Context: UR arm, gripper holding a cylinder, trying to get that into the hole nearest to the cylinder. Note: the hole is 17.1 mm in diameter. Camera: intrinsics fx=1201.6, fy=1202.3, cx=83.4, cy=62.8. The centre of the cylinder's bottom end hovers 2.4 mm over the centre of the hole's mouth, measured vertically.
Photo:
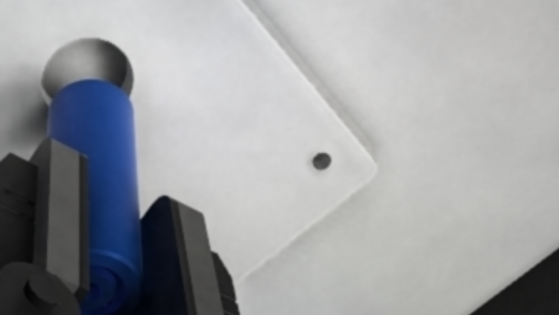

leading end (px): [91, 114]
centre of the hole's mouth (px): [87, 81]
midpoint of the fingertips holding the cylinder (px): [94, 240]
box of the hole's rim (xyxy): [41, 38, 132, 124]
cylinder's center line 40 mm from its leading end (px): [91, 252]
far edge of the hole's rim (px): [100, 121]
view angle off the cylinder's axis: 33.2 degrees
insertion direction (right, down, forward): [-0.12, -0.35, 0.93]
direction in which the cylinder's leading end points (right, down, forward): [0.01, -0.51, 0.86]
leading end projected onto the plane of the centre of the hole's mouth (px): [89, 109]
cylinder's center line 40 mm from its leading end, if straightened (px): [124, 215]
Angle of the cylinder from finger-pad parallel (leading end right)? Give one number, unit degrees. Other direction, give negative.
-0.5
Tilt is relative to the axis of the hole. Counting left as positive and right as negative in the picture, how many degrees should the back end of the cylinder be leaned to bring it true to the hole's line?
-9.9°
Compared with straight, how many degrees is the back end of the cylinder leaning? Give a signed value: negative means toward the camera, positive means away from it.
+7.4°
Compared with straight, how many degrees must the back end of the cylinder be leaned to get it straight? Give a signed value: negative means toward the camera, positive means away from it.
-7.4°
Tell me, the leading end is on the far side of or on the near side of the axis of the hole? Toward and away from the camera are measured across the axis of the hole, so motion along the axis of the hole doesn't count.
far side
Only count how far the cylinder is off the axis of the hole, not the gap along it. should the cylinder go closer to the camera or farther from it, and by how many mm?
closer to the camera, 5.5 mm
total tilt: 12.3 degrees
